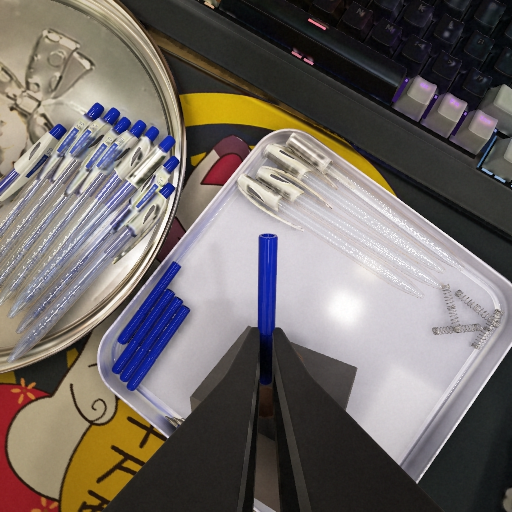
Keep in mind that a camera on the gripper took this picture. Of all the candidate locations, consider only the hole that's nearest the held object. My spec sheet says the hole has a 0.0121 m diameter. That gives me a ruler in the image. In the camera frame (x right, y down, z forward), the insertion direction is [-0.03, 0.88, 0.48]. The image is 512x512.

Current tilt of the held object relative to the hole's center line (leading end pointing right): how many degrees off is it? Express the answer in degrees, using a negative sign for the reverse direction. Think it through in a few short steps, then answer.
Leading end at [265, 381]
50 mm back along its center line: [267, 253]
If it were straight, that would be at [273, 265]
The difference has a component of 6.5 px left
At about 3.27 px/mm, that's 6.5 / 3.27 = 2.0 mm
Its tail end leans asin(2.0 / 50) = 2° that way, so its leading end points right
Answer: 2

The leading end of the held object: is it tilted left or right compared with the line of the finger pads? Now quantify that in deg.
0 degrees

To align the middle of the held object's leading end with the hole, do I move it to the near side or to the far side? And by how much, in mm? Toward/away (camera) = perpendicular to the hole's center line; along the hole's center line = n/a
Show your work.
Leading end at [265, 381], hole at [264, 401]
Gap along the axis ≈ 8.3 mm
Pushed straight in, it lands at [264, 395]
Its miss has a component of 6.0 px to the far side
Scale that way ≈ 2.34 px/mm
Offset = 6.0 / 2.34 = 2.6 mm
Answer: near side, 2.6 mm

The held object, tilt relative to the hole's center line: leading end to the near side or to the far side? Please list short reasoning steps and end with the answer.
If it were straight, the held object would be seen about 39° from end-on
It's seen about 49° from end-on
Its tail end leans 49 - 39 = 10° to the far side, so its leading end points to the near side
Answer: near side
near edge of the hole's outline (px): [263, 416]
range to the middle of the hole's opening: 12.6 cm
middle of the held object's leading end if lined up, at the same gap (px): [265, 387]
